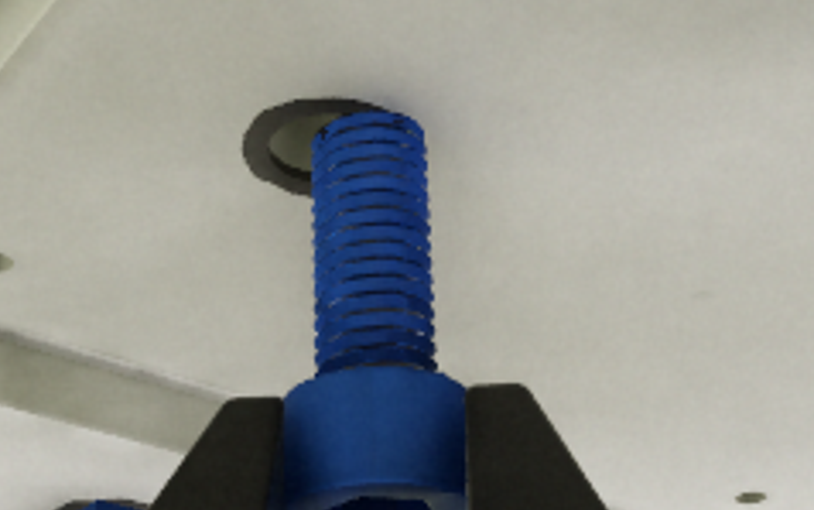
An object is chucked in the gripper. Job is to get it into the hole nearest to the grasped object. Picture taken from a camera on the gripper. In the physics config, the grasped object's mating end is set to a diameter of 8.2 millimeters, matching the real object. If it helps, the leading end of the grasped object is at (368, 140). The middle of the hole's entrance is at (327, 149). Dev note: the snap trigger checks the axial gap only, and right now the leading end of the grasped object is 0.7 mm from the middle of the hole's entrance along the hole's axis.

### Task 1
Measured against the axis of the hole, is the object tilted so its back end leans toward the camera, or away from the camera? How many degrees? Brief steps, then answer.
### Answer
If it were straight, the object would be seen about 55° from end-on
It's seen about 59° from end-on
Its back end leans 59 - 55 = 4° away from the camera, so its leading end points toward the camera
So: Away, 4 deg

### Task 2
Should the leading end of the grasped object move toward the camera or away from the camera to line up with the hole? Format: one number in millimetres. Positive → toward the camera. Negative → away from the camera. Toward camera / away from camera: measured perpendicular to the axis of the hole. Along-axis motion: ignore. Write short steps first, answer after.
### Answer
Leading end at (368, 140), hole at (327, 149)
Gap along the axis ≈ 0.7 mm
Pushed straight in, it lands at (368, 132)
Its miss has a component of 15.9 px toward the camera
Scale that way ≈ 7.91 px/mm
Offset = 15.9 / 7.91 = 2.0 mm
So: -2.0
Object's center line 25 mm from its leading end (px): (378, 468)
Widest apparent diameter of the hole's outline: 120 px
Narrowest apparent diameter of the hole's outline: 69 px
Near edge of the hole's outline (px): (326, 113)
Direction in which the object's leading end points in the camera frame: [0.01, -0.91, 0.42]
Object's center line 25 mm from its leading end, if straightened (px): (376, 457)
